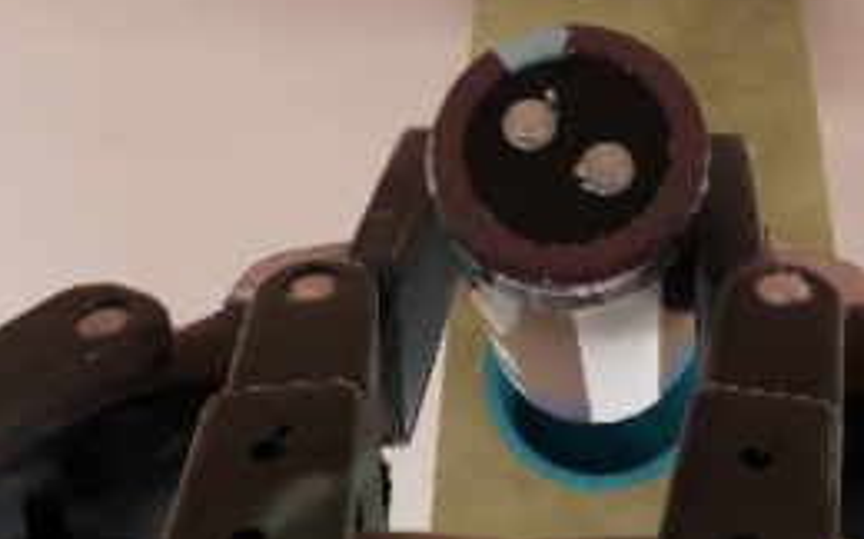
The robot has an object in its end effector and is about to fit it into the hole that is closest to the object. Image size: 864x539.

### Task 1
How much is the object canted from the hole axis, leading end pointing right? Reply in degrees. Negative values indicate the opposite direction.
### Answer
-1.0
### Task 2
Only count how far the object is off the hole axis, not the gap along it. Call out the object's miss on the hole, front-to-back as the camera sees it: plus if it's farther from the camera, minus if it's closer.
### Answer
+2 mm
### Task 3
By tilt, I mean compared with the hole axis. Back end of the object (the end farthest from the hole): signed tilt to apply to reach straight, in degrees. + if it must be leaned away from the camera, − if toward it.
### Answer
5.5°
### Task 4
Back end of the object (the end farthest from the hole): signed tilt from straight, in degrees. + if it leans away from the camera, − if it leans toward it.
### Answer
-5.5°
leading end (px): [594, 316]
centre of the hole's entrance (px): [602, 361]
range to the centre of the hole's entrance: 20.0 cm
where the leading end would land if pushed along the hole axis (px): [601, 349]
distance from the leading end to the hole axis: 2 mm
